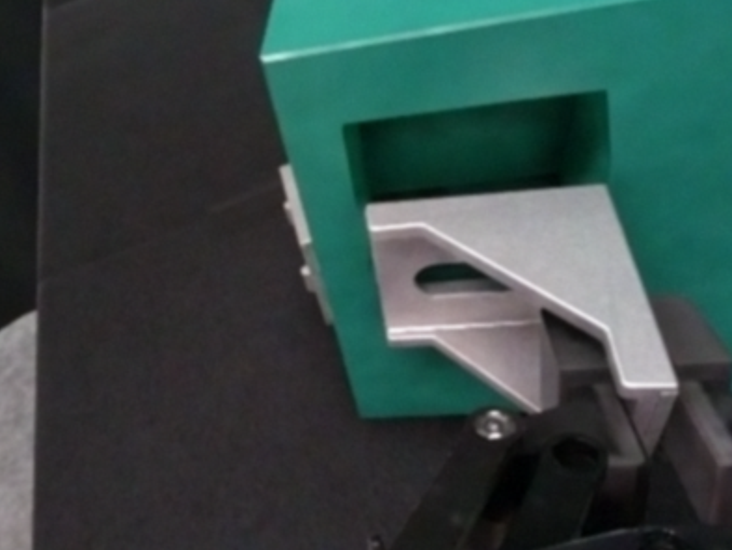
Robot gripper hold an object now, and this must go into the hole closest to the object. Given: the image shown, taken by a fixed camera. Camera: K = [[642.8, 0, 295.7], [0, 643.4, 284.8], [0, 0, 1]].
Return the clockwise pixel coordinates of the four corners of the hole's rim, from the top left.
[339, 124], [624, 84], [596, 254], [369, 274]

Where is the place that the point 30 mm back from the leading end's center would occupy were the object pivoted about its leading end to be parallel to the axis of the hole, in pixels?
[504, 385]

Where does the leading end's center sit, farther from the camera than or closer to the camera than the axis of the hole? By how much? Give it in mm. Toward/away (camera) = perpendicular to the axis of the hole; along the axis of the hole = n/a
Farther, 14 mm

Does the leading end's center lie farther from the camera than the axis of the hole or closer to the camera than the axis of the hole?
Farther

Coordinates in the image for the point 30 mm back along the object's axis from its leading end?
[503, 388]

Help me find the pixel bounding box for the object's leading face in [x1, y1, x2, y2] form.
[386, 229, 586, 274]

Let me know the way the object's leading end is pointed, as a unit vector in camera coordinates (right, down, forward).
[0.08, -0.76, 0.65]

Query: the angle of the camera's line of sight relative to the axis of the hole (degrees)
41°

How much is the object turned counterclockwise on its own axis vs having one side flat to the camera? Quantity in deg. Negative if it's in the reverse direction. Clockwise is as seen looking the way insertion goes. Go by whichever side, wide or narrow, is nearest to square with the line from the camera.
-6

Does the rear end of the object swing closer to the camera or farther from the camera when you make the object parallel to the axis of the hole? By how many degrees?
Closer, 1°

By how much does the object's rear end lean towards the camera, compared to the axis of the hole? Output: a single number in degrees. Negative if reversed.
-1

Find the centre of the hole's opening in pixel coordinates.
[477, 194]

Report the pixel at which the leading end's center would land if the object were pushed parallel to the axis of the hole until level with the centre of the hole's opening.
[483, 249]

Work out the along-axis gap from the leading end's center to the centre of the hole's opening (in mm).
1 mm

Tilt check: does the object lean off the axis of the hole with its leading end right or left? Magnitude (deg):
0°

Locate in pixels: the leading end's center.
[483, 252]

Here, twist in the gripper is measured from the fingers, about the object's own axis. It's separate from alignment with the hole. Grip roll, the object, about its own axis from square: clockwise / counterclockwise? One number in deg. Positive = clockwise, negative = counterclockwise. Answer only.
0
